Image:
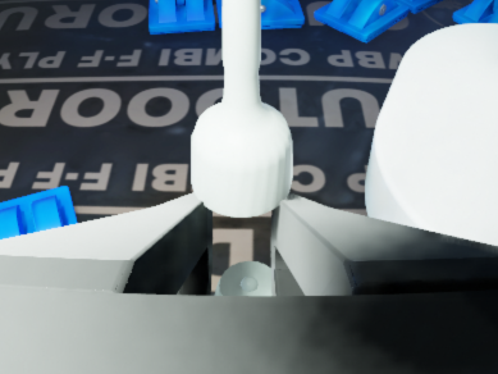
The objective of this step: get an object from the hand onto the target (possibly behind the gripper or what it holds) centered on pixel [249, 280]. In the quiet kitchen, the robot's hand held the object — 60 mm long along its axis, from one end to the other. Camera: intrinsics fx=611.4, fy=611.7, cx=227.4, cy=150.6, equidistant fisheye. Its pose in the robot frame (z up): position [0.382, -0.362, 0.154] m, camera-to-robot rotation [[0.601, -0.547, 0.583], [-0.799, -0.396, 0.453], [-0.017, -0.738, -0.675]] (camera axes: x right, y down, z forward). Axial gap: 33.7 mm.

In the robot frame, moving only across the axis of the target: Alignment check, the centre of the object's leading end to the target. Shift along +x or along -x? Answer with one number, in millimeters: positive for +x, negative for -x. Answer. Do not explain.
2.7
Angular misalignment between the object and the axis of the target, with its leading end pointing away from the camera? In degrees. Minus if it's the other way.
0
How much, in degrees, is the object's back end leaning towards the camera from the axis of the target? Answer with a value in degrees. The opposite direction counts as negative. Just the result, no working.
0
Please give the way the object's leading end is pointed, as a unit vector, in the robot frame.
[0.00, 0.00, -1.00]
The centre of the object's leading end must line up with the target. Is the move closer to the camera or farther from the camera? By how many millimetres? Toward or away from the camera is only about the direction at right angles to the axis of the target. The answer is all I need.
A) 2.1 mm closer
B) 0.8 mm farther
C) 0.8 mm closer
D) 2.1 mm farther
D
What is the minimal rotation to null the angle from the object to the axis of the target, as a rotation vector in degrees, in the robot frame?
[0, 0, 0]
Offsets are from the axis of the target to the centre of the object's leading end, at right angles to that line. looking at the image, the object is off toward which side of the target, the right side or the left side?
the left side
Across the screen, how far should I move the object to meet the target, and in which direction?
1.7 mm to the right
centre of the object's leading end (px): (241, 180)
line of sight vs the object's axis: 45 degrees
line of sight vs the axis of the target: 35 degrees
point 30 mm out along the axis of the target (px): (251, 186)
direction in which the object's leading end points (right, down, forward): [0.01, 0.74, 0.68]
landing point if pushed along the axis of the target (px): (241, 287)
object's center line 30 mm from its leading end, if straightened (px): (241, 37)
